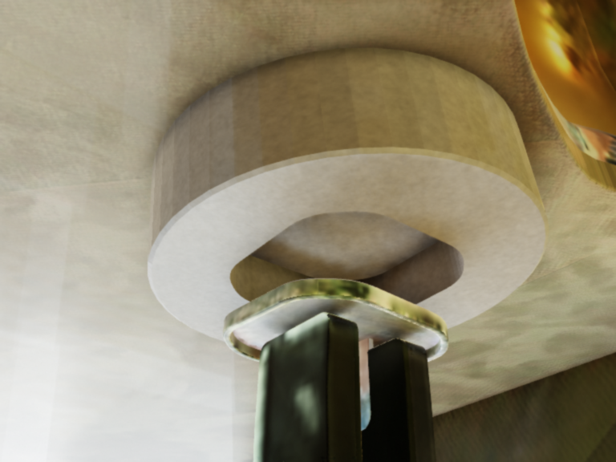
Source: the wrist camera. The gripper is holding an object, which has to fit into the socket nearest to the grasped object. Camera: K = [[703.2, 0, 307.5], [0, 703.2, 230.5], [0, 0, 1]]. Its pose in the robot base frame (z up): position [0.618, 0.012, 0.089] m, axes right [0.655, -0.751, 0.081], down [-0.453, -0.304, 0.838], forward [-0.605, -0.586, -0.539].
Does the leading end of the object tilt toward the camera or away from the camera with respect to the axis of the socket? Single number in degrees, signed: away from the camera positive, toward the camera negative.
-1
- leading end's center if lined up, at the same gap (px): [353, 317]
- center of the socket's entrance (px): [348, 276]
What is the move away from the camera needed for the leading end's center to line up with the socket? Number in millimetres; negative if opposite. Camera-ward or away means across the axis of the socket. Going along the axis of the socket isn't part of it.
-3.9
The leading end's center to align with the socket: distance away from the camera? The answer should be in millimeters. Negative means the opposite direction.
-3.9
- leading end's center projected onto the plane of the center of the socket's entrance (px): [331, 287]
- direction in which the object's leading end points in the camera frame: [0.01, -0.85, 0.52]
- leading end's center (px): [336, 327]
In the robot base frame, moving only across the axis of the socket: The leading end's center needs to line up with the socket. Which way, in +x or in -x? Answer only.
+x
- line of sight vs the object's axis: 67°
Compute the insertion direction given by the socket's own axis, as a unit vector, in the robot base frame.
[0.00, 0.00, -1.00]
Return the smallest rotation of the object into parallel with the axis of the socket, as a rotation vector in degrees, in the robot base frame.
[3, 5, 0]
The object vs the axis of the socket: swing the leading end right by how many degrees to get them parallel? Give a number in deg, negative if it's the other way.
-6
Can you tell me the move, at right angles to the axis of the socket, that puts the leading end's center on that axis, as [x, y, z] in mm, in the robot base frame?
[5.3, 0.4, 0.0]
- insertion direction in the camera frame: [-0.08, -0.84, 0.54]
